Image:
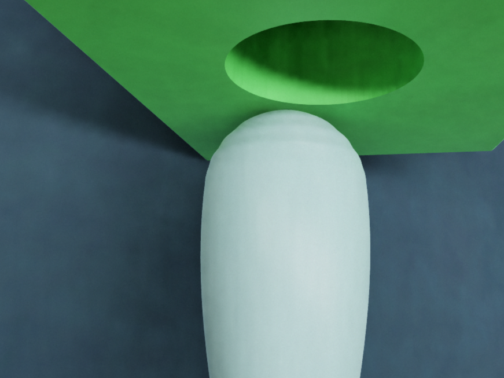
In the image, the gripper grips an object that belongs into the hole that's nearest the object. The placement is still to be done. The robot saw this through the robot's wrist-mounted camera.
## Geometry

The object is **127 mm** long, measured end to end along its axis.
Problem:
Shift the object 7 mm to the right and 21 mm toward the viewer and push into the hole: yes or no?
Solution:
Yes. It's already straight, so go ahead.

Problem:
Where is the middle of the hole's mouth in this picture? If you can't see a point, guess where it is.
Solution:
(323, 70)

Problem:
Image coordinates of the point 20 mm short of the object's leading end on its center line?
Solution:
(285, 209)

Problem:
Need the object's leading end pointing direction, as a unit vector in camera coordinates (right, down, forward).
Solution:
[-0.01, -0.93, 0.37]

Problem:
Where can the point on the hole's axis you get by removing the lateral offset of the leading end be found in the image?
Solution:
(323, 70)

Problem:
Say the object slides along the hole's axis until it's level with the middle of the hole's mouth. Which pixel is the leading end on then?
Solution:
(286, 113)
